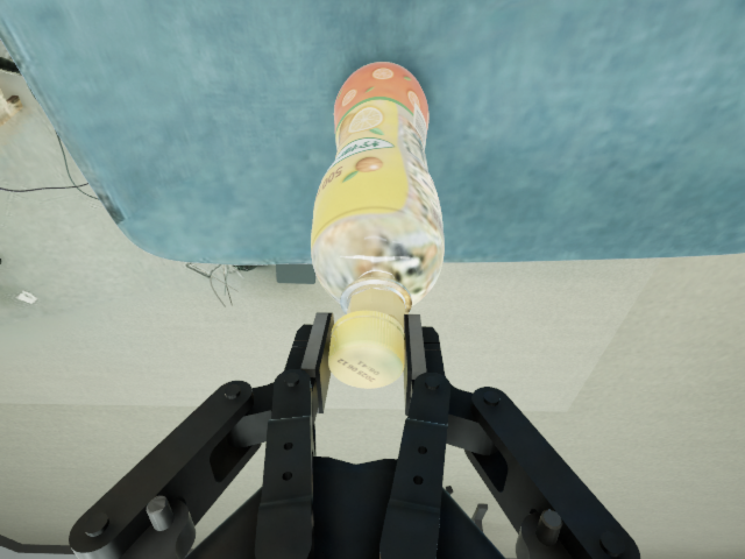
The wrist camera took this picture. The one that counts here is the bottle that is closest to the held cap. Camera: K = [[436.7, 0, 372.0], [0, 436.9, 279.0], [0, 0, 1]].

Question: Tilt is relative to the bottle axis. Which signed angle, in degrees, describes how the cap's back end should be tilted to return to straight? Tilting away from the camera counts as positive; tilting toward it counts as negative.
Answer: +4°

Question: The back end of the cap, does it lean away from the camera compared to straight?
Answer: No

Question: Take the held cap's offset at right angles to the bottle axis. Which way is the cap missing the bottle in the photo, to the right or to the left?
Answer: It's missing it to the left.

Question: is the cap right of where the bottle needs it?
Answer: no

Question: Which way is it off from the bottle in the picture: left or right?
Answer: Left
